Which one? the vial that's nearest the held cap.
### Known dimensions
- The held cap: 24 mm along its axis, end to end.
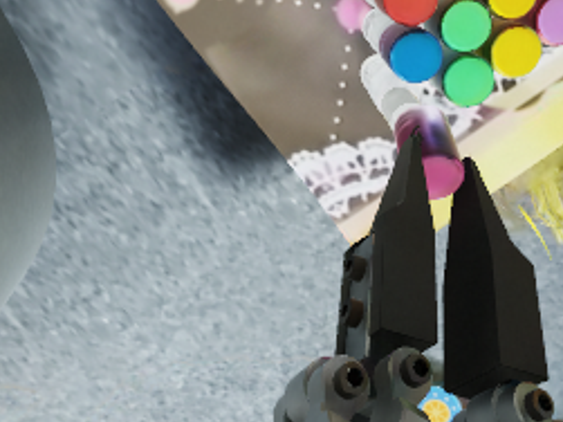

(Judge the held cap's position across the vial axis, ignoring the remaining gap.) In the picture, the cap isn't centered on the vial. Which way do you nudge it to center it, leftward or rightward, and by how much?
Leftward, 2.2 mm

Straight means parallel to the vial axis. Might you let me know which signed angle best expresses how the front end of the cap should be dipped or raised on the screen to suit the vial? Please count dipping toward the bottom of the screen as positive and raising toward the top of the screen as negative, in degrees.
+19°

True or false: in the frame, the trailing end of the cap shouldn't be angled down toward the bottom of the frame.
True
